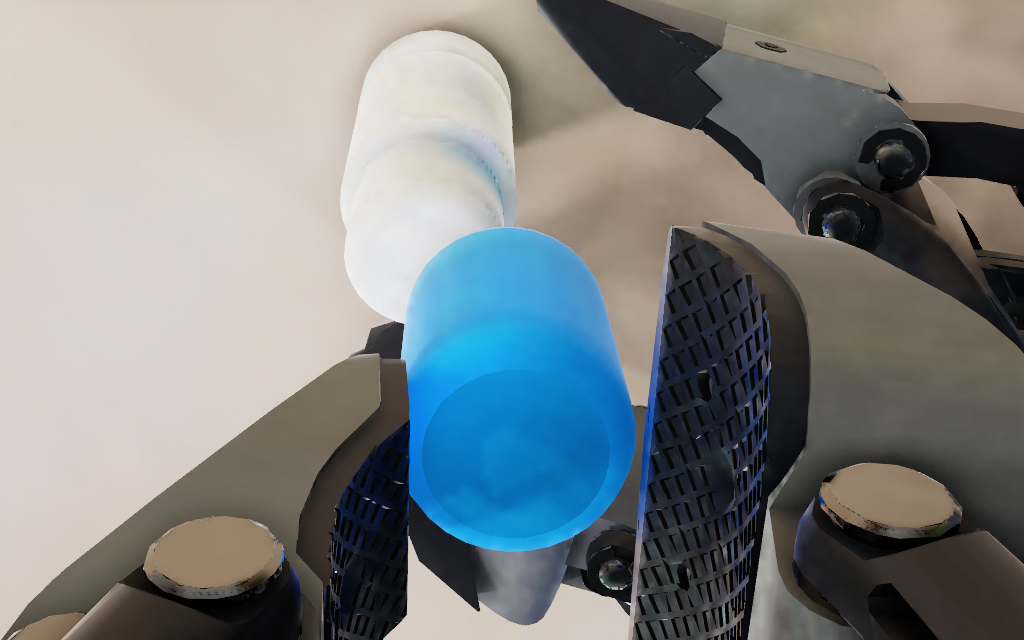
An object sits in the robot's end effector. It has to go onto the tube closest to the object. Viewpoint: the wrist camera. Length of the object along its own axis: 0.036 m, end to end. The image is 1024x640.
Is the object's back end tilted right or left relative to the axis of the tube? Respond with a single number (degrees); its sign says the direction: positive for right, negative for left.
0
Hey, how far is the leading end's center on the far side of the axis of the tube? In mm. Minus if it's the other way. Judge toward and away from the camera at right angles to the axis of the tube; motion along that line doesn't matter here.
-1
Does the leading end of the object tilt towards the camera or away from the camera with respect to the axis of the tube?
Away
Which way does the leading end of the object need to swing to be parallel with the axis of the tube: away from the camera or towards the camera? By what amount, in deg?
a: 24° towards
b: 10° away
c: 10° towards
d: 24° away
c
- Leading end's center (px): [505, 321]
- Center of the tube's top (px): [425, 261]
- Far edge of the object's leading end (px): [503, 412]
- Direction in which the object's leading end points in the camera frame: [-0.03, -0.36, 0.93]
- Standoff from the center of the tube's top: 17 mm
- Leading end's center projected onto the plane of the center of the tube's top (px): [503, 258]
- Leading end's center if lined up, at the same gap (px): [420, 324]
